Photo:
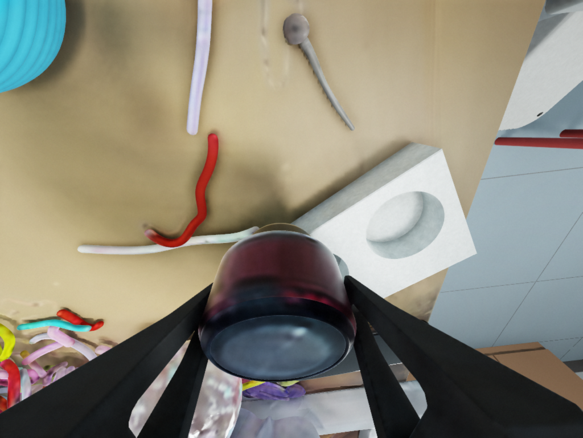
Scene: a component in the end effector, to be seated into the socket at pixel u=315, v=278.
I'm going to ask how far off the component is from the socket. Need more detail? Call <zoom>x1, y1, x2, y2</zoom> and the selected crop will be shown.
<zoom>140, 110, 420, 390</zoom>
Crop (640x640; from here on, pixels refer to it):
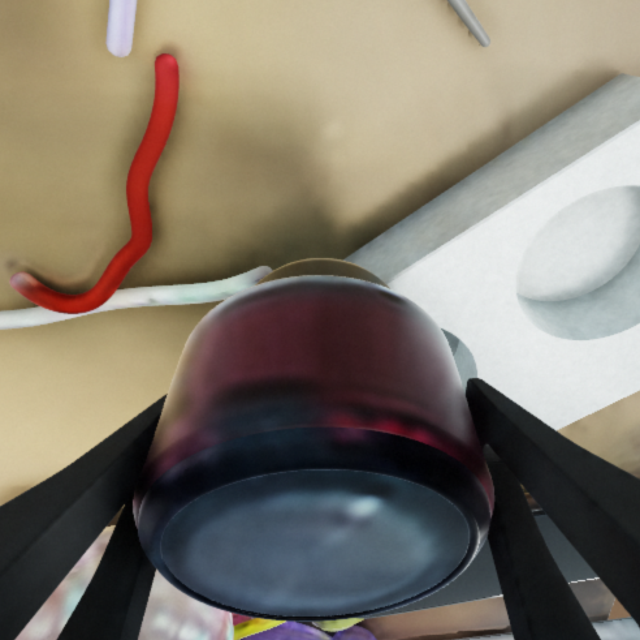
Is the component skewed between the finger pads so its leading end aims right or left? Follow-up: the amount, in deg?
0 deg
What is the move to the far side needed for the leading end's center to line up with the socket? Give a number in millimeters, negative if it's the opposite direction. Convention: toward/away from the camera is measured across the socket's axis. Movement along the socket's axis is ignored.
+35.4
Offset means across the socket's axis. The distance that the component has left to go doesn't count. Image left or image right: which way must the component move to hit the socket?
Image right
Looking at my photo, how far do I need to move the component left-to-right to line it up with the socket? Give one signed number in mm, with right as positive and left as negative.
+22.3 mm
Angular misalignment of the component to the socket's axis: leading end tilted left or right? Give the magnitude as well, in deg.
Right, 1 deg
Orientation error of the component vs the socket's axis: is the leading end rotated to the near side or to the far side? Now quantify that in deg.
Near side, 4 deg
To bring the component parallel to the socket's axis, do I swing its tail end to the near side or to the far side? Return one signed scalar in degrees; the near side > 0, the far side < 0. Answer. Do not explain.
+4
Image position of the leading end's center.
(322, 318)
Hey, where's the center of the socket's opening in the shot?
(399, 385)
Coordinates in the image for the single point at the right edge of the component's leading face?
(398, 309)
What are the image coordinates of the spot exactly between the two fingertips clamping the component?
(325, 405)
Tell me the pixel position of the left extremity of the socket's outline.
(321, 394)
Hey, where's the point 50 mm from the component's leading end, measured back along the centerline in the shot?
(322, 477)
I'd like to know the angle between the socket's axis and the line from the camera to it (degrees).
46 deg
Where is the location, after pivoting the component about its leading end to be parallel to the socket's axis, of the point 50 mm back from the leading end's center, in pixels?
(323, 466)
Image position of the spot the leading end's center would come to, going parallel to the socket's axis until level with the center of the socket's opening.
(322, 311)
